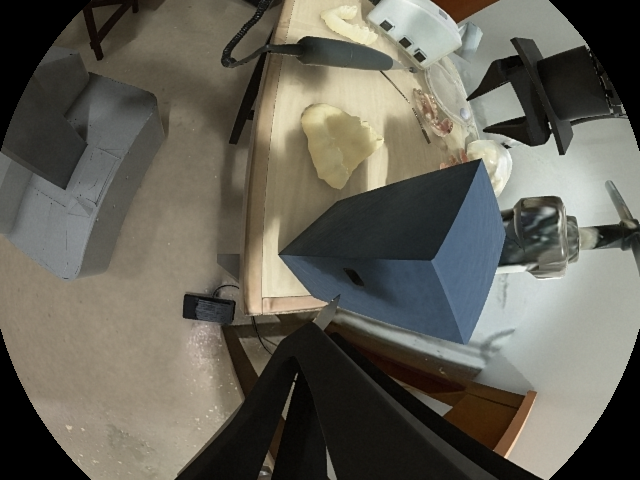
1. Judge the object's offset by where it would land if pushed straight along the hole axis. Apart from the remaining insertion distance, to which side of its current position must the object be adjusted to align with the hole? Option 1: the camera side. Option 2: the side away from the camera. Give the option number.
1
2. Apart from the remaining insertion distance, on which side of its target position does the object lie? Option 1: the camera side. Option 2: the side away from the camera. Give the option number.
2
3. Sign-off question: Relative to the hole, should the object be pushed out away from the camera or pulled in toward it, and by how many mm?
In toward the camera, 6 mm
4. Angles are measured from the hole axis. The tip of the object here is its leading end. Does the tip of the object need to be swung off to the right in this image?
Yes.
